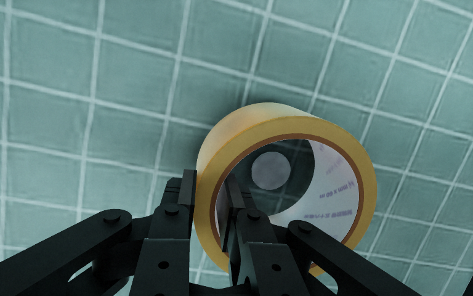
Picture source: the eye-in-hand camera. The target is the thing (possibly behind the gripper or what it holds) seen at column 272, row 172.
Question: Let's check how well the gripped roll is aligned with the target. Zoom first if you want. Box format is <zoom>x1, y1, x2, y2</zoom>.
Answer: <zoom>150, 80, 360, 290</zoom>
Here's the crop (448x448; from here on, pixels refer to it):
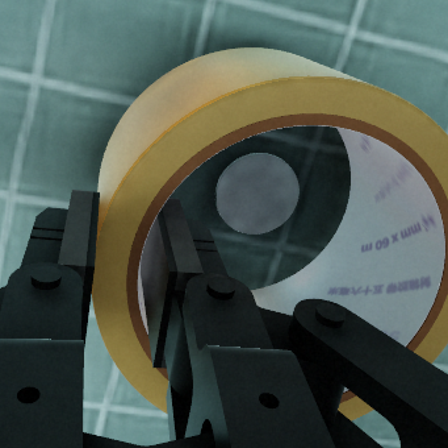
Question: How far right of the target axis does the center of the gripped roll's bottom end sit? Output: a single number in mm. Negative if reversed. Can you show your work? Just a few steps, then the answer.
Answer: Leading end at x=243, y=192, target at x=259, y=197
Gap along the axis ≈ 0.4 mm
Pushed straight on, it lands at x=243, y=192
Its miss has a component of 17.0 px left
Scale that way ≈ 2.95 px/mm
Offset = 17.0 / 2.95 = 5.8 mm
=> -5.8
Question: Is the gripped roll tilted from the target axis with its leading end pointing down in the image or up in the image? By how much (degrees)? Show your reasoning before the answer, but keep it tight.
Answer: Leading end at x=243, y=192
50 mm back along its center line: x=290, y=269
If it were straight, that would be at x=291, y=268
The difference has a component of 1.5 px down in the image
At about 3.74 px/mm, that's 1.5 / 3.74 = 0.4 mm
Its tail end leans asin(0.4 / 50) = 0° that way
=> 0°
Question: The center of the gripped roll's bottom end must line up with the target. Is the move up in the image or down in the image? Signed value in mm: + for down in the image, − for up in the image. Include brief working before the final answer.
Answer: Leading end at x=243, y=192, target at x=259, y=197
Gap along the axis ≈ 0.4 mm
Pushed straight on, it lands at x=243, y=192
Its miss has a component of 6.1 px up in the image
Scale that way ≈ 2.83 px/mm
Offset = 6.1 / 2.83 = 2.2 mm
=> +2.2
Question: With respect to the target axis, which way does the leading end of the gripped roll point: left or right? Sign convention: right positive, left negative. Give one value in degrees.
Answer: 0
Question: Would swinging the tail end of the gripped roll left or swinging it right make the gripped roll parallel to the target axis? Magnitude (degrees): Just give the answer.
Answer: 0°
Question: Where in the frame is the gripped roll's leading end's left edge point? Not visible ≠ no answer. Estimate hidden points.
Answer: x=98, y=199
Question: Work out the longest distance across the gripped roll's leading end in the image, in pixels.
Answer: 288 px
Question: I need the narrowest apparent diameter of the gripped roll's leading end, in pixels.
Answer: 262 px
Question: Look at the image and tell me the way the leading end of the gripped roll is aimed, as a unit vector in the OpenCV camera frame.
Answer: [-0.12, -0.29, 0.95]
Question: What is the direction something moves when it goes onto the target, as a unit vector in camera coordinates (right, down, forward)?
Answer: [-0.13, -0.28, 0.95]
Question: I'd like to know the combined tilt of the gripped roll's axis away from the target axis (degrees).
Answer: 1°
